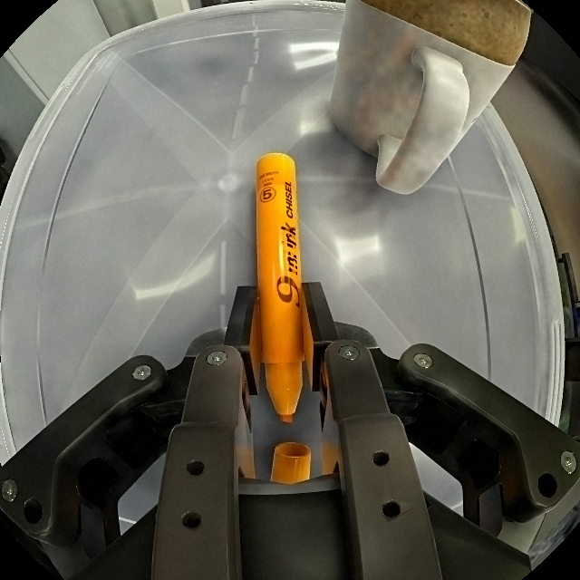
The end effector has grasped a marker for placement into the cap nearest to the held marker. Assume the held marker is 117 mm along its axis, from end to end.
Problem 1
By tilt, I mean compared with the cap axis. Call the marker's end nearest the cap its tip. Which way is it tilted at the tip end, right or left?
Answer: right
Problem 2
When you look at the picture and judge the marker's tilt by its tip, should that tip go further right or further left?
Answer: The tip should go further left.
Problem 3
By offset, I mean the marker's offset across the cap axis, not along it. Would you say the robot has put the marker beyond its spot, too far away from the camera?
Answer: No
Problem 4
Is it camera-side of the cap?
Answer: Yes.
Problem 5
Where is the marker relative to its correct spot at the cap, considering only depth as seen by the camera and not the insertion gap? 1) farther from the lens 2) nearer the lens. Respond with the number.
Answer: 2
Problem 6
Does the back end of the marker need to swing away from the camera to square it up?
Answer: No
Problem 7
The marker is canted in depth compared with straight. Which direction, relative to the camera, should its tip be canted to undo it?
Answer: Away from the camera
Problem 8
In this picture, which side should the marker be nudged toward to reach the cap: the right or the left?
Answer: It should be nudged toward the right.
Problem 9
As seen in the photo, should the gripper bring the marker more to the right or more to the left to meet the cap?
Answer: It should bring it more to the right.
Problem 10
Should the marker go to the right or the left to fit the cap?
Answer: It should go to the right.
